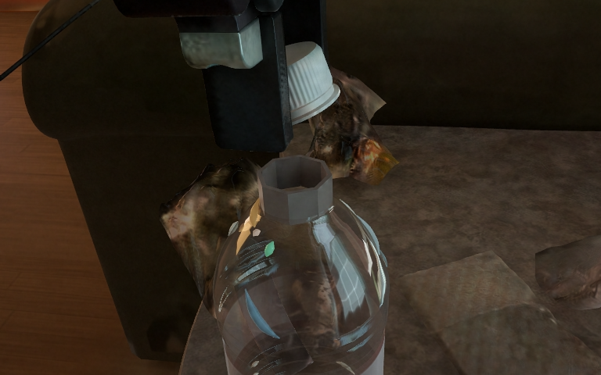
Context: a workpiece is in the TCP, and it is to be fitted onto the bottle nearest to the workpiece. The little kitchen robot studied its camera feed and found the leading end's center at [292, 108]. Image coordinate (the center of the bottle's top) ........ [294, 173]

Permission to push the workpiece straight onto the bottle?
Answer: Not yet. Tilt the workpiece's rear end 17.6 degrees right and 6.8 degrees toward the camera, pivoting on its leading end. Shift the workpiece 0.5 mm left. Then push it straight on.
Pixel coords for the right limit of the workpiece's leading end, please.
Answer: [340, 91]
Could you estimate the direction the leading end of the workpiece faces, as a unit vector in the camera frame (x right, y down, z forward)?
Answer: [0.35, 0.84, 0.42]
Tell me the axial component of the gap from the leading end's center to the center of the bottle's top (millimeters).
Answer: 22.9 mm
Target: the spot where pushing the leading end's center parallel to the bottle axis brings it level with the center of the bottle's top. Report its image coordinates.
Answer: [295, 173]
